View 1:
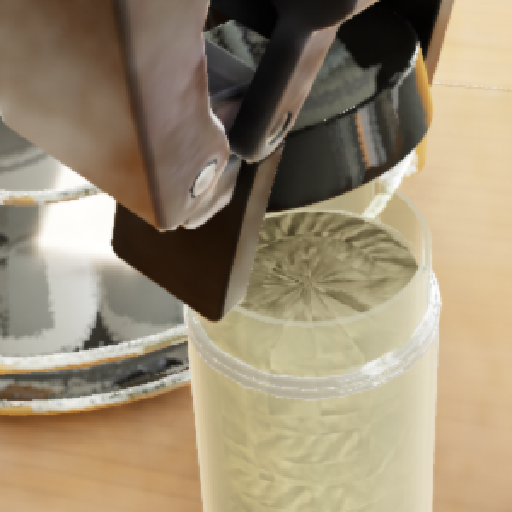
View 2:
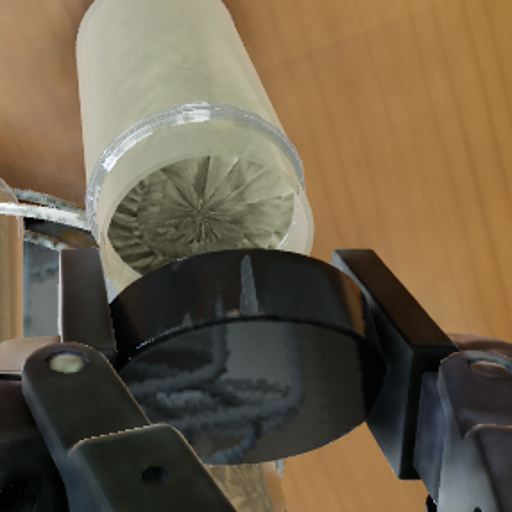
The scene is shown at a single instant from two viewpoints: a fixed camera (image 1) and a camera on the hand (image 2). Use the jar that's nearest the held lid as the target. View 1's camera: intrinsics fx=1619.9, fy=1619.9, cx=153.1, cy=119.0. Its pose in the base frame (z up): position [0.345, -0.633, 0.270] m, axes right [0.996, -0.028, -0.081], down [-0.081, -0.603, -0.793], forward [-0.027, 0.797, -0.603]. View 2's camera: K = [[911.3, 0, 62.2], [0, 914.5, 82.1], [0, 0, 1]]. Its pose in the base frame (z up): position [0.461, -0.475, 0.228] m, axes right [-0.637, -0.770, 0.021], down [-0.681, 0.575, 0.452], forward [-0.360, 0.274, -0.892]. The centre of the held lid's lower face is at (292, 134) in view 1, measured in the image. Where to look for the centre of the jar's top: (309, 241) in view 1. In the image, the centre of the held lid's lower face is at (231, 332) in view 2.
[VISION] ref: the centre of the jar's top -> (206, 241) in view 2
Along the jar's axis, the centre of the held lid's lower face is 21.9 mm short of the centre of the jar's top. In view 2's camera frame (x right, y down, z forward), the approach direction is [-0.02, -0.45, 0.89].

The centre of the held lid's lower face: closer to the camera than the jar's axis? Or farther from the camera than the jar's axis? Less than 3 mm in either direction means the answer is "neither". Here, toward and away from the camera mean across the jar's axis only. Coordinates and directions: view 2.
neither

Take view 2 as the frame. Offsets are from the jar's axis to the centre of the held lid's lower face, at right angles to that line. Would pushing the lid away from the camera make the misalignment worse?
Yes

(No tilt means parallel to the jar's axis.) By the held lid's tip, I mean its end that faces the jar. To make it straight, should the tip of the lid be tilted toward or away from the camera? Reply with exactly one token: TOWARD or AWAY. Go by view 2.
AWAY

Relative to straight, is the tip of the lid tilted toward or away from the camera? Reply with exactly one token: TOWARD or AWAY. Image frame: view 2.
TOWARD
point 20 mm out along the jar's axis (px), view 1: (306, 146)
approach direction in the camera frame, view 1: [0.08, 0.79, 0.60]
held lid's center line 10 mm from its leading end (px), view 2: (241, 386)
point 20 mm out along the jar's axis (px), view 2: (226, 314)
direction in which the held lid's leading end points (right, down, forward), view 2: [-0.01, -0.66, 0.75]
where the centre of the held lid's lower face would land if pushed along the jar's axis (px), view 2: (209, 250)
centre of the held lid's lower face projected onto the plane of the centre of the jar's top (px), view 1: (295, 238)
